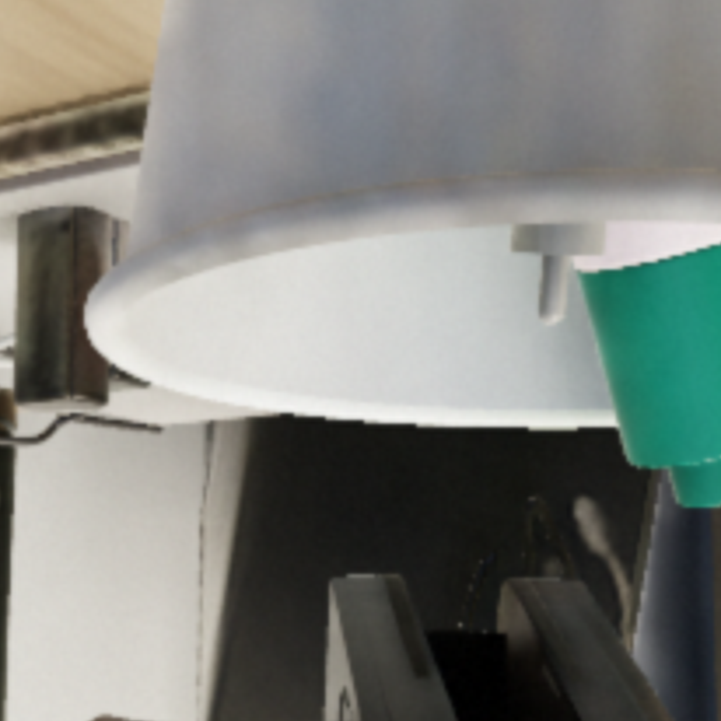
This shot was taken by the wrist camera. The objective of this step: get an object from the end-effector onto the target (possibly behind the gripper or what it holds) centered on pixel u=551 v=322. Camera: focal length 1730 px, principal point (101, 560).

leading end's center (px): (447, 634)
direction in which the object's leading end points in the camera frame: [0.01, -1.00, 0.10]
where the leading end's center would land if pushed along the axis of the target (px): (448, 318)
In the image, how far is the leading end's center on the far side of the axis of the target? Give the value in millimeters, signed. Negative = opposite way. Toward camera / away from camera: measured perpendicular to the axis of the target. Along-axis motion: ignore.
-3.1
